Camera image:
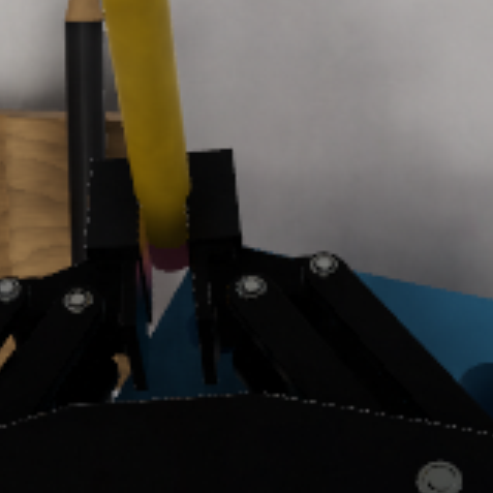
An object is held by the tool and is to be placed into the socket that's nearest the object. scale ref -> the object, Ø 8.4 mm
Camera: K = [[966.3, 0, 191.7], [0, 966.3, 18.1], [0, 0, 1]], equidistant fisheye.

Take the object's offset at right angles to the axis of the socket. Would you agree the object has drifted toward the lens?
No

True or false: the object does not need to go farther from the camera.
True

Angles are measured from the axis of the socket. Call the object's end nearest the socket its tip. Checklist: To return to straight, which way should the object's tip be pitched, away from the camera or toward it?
The tip should be pitched 8° toward the camera.

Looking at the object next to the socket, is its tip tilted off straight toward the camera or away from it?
Its tip is tilted off away from the camera.

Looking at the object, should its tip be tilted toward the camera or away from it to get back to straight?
toward

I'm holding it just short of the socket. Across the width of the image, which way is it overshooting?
To the left.

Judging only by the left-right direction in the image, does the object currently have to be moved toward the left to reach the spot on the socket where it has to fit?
No
